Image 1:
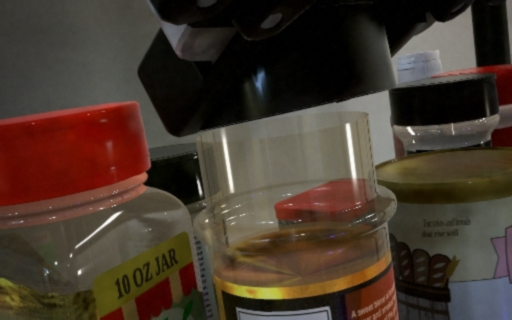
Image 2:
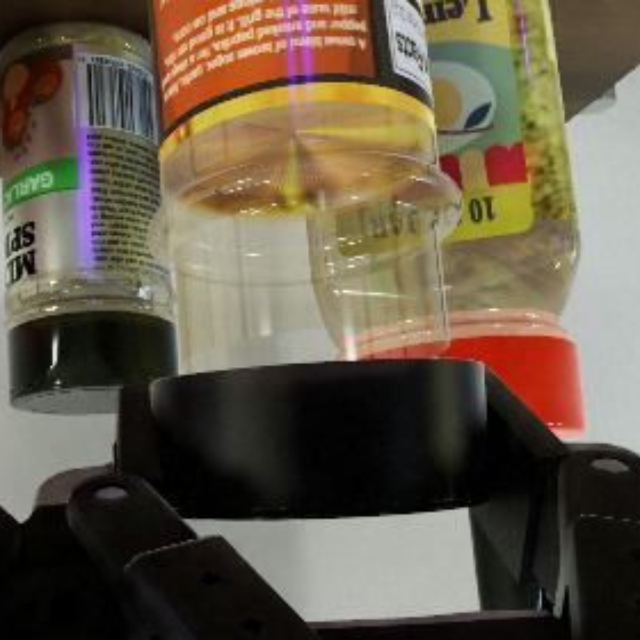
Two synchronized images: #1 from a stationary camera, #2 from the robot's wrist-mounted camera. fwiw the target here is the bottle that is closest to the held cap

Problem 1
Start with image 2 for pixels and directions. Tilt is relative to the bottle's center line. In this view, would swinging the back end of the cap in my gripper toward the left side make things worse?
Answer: Yes
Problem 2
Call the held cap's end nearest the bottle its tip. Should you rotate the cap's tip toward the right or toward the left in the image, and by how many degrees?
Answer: Toward the left, 1.8°
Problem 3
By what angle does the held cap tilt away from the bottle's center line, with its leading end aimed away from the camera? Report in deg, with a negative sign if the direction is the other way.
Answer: -6.6
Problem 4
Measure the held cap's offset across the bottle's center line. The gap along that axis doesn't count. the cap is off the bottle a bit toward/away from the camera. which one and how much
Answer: toward, 3 mm
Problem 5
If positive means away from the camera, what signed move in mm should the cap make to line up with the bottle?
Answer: +3 mm
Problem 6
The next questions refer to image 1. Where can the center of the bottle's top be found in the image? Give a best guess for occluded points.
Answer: (291, 199)
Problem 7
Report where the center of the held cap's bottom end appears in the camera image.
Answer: (291, 111)
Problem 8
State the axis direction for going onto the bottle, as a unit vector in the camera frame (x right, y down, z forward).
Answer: [0.15, 0.98, 0.15]
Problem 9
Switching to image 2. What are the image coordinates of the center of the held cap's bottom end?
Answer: (311, 375)
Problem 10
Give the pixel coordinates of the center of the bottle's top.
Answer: (302, 247)
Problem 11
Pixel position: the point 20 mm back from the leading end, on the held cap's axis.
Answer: (318, 492)
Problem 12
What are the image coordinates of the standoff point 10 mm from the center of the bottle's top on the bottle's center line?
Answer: (307, 301)
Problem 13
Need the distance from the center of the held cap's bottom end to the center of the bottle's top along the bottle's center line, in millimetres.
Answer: 24 mm
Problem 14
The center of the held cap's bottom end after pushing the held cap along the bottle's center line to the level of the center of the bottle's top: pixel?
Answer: (299, 241)
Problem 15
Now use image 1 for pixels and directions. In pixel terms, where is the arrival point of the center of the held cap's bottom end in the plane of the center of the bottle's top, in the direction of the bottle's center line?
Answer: (303, 199)
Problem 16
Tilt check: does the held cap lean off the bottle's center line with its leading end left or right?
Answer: Right
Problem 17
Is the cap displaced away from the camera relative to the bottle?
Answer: No
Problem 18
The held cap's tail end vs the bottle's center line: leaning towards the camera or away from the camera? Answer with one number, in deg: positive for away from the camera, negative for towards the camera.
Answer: 5.2
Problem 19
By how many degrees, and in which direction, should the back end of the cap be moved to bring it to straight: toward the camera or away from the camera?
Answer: 5.2°, toward the camera
